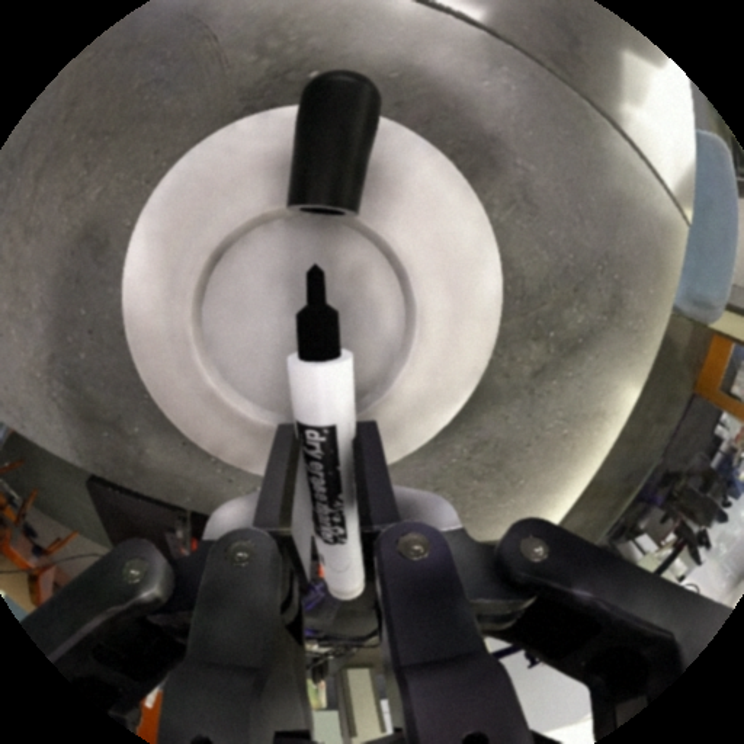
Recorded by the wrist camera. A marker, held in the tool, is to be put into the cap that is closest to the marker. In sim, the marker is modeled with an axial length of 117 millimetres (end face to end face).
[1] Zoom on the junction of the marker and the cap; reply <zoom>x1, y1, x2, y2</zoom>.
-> <zoom>170, 150, 450, 430</zoom>
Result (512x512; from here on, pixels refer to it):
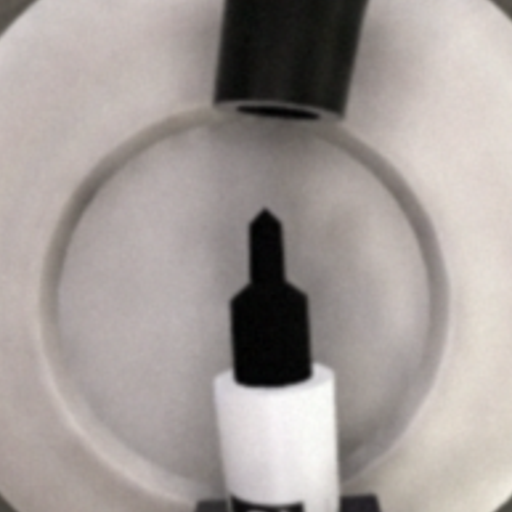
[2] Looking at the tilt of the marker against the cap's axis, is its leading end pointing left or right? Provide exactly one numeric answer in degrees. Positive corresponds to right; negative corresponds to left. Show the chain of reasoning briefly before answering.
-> Leading end at (264, 207)
30 mm back along its center line: (278, 442)
If it were straight, that would be at (246, 436)
The difference has a component of 31.4 px right
At about 7.48 px/mm, that's 31.4 / 7.48 = 4.2 mm
Its back end leans asin(4.2 / 30) = 8° that way, so its leading end points left
Answer: -8
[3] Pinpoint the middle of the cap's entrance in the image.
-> (278, 112)
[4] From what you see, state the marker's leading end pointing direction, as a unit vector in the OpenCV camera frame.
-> [-0.02, -0.94, -0.33]
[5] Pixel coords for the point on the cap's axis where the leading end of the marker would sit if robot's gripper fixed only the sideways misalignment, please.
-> (266, 206)
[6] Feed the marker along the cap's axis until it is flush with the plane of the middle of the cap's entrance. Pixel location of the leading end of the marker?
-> (276, 109)
